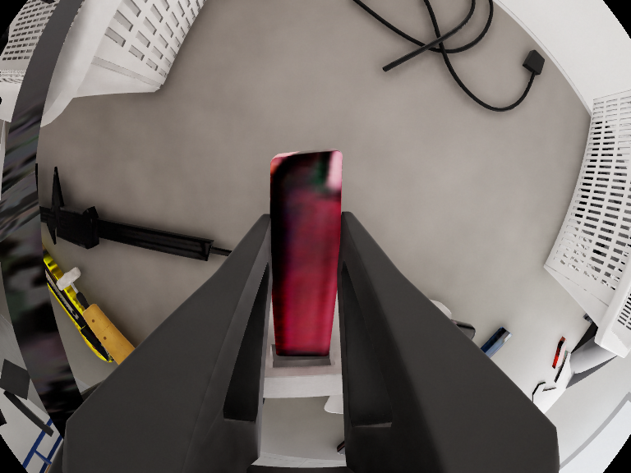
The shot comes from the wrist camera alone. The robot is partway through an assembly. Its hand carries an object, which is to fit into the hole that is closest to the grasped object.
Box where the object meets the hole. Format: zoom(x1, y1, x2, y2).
zoom(170, 160, 440, 430)
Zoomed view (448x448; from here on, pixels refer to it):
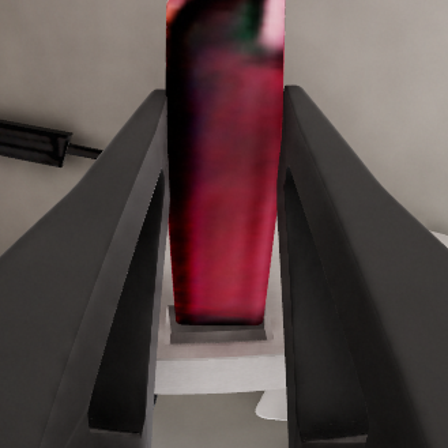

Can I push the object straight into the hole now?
Not yet. Swing the object's back end 6° farther from the camera, pivoting on its leading end. Twist it 3° counterclockwise, as seen from its back end. Then guide it straight in.

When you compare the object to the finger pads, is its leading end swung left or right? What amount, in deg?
right, 1°

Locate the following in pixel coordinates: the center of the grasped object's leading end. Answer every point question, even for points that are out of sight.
x=219, y=313

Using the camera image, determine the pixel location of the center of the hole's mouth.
x=217, y=322

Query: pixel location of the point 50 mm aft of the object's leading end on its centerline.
x=219, y=145

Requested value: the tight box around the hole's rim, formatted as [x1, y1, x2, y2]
[163, 301, 274, 344]

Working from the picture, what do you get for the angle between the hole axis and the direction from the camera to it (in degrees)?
46°

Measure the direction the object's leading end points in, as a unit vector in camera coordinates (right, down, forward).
[-0.03, 0.92, 0.40]

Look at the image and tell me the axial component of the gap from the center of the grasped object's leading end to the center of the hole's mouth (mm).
3.3 mm

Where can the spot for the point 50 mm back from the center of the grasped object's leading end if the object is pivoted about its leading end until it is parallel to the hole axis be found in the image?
x=214, y=136

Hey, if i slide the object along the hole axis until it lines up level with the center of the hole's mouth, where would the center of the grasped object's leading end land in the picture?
x=219, y=322
